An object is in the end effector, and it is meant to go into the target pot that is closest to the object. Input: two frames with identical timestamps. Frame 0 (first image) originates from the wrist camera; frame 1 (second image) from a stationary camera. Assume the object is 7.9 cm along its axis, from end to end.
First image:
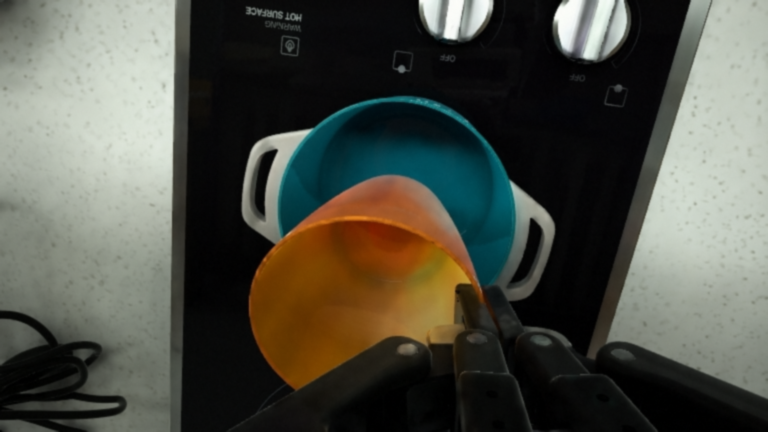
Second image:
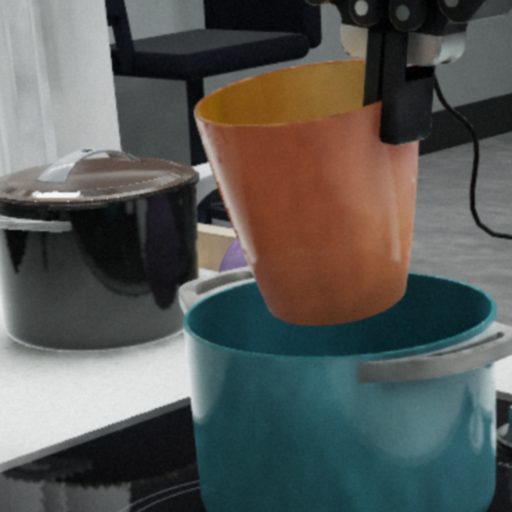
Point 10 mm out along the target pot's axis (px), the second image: x=336, y=284
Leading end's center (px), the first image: x=393, y=224
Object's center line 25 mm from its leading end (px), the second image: x=326, y=235
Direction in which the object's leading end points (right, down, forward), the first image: [0.14, -0.41, 0.90]
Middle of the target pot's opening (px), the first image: x=393, y=220
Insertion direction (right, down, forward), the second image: [0.08, 0.96, 0.26]
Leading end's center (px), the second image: x=337, y=299

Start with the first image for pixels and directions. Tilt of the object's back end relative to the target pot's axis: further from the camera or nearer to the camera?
Further

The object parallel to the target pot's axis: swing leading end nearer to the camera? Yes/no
No
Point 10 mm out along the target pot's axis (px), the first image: x=391, y=227
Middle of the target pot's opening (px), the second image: x=337, y=310
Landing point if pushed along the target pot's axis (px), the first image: x=394, y=221
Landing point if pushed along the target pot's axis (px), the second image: x=337, y=311
